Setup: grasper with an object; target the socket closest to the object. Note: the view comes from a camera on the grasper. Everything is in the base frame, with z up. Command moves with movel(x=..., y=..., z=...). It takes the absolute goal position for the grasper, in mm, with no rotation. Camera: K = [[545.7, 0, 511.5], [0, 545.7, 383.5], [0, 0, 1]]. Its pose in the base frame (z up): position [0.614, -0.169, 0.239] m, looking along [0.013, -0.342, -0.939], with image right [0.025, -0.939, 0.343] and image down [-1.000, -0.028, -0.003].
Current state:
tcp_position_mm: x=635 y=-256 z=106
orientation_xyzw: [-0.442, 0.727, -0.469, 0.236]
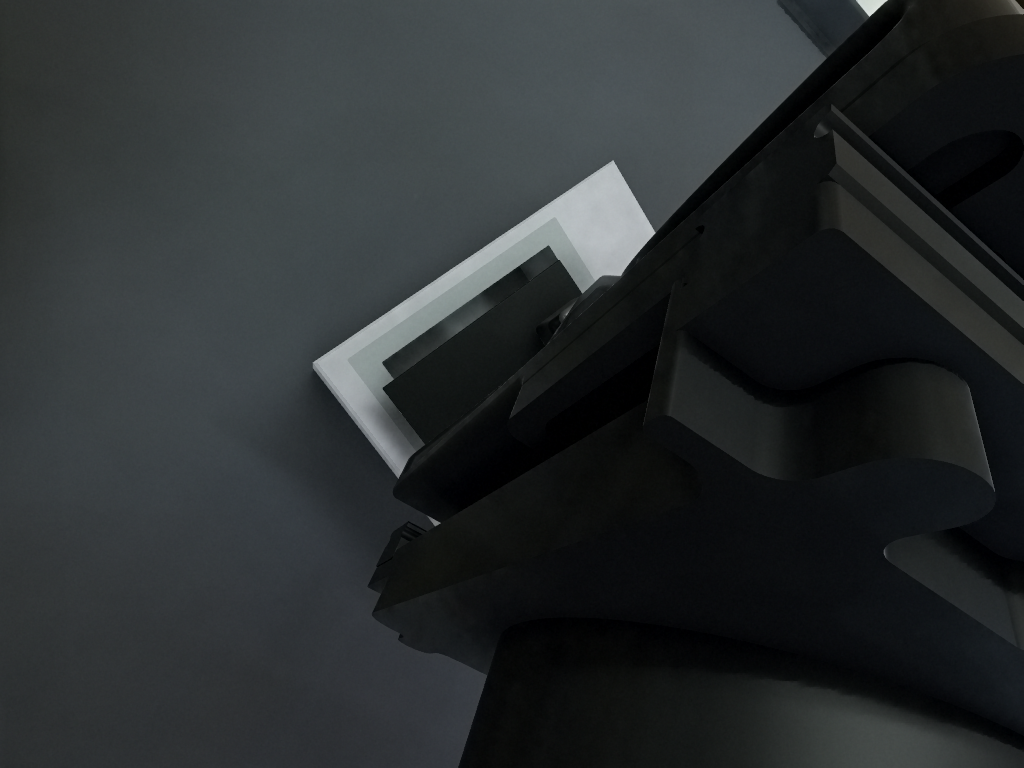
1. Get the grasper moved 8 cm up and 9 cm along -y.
movel(x=635, y=-346, z=186)

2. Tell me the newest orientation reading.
[-0.442, 0.727, -0.469, 0.236]

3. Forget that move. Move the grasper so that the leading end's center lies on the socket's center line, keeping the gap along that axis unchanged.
movel(x=643, y=-259, z=106)
